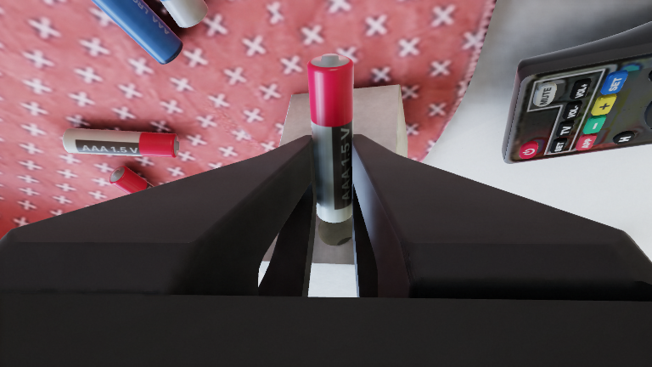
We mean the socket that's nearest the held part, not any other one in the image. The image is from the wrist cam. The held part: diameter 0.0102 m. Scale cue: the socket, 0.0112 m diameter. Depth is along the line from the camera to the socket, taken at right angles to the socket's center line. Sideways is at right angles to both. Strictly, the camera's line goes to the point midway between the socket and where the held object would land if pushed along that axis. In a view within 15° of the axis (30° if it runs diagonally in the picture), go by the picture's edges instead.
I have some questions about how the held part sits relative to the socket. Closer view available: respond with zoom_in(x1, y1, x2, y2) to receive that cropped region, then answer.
zoom_in(250, 80, 440, 270)
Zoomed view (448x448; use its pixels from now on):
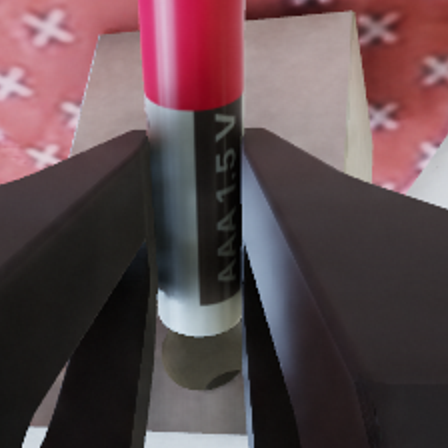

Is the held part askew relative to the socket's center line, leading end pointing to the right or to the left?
Left

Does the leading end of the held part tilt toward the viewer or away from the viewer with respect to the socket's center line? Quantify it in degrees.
16° toward

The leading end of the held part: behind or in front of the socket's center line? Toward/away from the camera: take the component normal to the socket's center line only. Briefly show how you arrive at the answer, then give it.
Leading end at (201, 312), socket at (205, 348)
Gap along the axis ≈ 4.5 mm
Pushed straight in, it lands at (209, 329)
Its miss has a component of 15.0 px away from the viewer
Scale that way ≈ 7.01 px/mm
Offset = 15.0 / 7.01 = 2.1 mm
Answer: Behind

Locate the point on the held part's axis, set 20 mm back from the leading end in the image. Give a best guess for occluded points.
(196, 169)

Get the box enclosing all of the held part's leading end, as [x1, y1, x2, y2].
[158, 285, 243, 340]

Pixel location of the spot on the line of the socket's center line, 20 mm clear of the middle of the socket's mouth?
(160, 265)

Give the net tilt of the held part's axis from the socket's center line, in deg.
25
